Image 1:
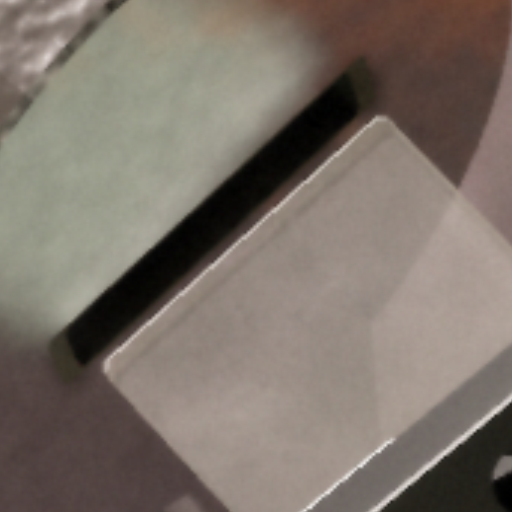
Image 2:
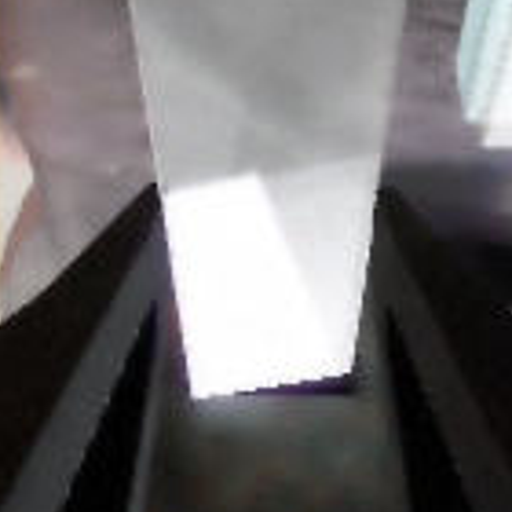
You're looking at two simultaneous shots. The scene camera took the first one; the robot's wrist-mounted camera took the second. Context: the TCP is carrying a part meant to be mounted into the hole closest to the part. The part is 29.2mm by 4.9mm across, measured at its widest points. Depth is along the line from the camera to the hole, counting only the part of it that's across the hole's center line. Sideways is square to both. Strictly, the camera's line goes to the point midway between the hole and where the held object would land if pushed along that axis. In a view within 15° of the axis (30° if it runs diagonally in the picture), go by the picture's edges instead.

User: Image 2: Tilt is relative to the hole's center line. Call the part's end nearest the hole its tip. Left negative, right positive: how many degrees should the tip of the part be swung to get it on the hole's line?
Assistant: 4.6°
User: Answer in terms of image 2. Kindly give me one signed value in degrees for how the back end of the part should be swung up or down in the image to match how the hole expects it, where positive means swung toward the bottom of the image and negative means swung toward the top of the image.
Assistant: +11.0°
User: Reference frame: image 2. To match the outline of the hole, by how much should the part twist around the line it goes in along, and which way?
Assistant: Clockwise, 10.1°.
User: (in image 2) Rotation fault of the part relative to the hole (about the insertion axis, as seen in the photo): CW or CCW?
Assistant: CCW
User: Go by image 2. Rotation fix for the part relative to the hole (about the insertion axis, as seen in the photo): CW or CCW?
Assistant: CW
